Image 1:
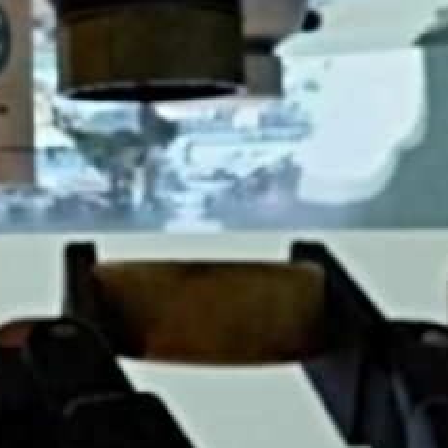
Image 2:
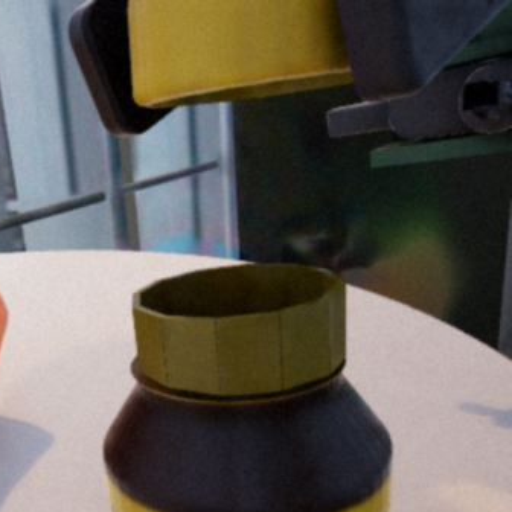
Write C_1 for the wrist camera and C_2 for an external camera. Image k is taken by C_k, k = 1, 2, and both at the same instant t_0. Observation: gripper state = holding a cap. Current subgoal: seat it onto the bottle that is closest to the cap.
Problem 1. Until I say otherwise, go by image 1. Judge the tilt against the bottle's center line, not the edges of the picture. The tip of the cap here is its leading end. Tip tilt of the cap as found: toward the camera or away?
As found, the tip is tilted 4° away from the camera.
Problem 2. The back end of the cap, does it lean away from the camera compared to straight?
No
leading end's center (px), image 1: (202, 261)
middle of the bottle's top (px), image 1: (150, 95)
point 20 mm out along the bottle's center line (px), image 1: (154, 200)
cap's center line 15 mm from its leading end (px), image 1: (204, 344)
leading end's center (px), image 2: (273, 90)
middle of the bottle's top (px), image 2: (231, 287)
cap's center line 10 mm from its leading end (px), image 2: (271, 19)
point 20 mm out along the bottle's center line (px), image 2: (225, 171)
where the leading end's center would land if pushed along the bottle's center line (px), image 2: (278, 289)
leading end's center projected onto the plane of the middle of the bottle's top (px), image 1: (194, 93)
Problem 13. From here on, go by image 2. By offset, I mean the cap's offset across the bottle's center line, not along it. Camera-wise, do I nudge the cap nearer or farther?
farther
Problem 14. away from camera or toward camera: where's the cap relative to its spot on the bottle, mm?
toward camera, 3.3 mm
